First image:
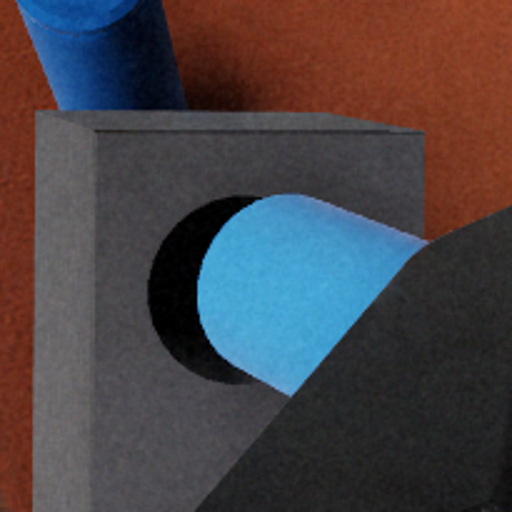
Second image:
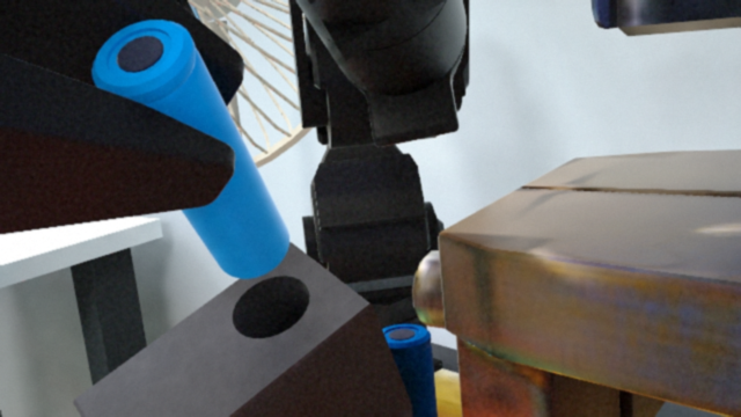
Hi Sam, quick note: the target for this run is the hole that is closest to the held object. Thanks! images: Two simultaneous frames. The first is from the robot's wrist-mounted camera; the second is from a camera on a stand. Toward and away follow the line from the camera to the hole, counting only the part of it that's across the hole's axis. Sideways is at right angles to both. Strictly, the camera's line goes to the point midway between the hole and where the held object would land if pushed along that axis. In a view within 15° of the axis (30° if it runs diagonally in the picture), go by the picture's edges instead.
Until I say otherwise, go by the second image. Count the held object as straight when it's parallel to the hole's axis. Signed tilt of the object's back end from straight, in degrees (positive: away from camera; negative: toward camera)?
-15°
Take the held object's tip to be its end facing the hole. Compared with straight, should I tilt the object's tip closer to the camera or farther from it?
Closer to the camera.
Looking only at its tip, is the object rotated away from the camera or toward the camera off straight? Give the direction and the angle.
Away from the camera, 15°
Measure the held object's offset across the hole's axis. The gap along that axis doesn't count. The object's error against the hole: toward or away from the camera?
Away
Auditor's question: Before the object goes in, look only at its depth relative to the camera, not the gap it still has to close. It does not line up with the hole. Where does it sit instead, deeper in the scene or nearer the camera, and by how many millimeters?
Deeper in the scene, 1.3 mm
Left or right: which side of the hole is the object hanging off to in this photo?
right
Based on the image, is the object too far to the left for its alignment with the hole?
No
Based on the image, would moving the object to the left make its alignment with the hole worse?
No
